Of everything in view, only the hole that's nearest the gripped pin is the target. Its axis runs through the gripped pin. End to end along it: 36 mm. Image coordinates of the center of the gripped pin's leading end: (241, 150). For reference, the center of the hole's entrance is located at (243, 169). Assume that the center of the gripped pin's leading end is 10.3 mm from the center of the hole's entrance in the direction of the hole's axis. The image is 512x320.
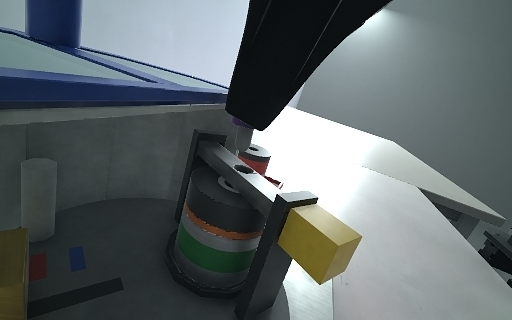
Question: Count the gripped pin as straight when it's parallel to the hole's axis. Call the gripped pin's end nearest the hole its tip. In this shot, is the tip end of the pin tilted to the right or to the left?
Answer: It's tilted to the right.
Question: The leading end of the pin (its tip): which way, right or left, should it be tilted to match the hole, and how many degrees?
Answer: Left, 3.9°
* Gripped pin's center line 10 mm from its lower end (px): (245, 132)
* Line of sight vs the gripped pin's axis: 74.2°
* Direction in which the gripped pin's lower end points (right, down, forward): [-0.22, 0.93, 0.30]
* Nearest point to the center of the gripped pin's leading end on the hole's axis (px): (248, 152)
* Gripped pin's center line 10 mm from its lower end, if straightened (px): (246, 132)
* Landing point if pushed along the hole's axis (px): (236, 166)
